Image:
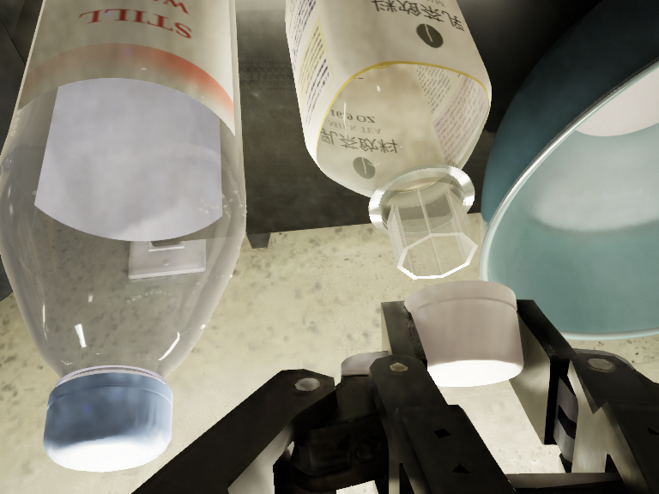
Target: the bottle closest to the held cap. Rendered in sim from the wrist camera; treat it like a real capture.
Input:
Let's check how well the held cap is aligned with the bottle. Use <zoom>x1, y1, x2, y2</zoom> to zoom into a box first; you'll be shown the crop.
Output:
<zoom>330, 160, 570, 400</zoom>
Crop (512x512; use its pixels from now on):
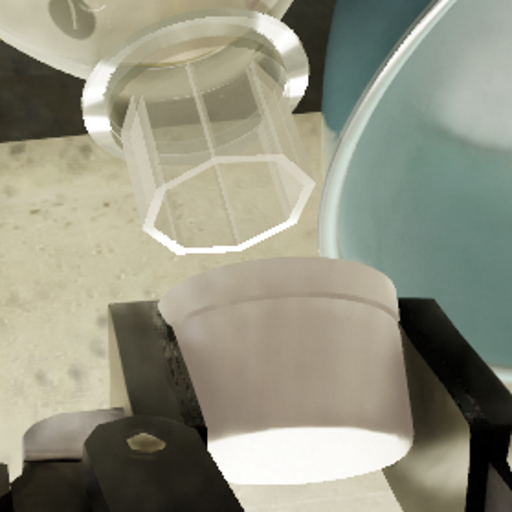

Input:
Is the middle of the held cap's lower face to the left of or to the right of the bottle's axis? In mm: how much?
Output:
right, 2 mm

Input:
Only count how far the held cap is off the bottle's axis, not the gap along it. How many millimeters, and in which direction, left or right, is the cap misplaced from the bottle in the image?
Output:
2 mm, right

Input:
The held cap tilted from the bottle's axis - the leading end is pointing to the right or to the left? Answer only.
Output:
right

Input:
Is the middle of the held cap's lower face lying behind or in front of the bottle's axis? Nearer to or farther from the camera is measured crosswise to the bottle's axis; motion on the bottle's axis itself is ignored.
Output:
in front

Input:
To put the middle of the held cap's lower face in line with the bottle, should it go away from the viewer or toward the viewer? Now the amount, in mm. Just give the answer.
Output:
away, 4 mm

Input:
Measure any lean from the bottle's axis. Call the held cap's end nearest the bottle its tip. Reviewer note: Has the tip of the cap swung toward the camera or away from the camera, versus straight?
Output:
The tip has swung 7° toward the camera.

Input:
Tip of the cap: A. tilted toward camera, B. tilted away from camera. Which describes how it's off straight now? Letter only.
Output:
A
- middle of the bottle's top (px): (227, 206)
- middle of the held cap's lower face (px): (274, 301)
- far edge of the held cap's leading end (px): (287, 339)
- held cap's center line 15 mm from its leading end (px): (287, 418)
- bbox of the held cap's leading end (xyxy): [157, 255, 394, 341]
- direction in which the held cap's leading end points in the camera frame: [-0.01, -0.89, 0.45]
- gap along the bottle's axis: 18 mm
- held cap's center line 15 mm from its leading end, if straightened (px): (306, 409)
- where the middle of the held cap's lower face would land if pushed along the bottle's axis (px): (240, 187)
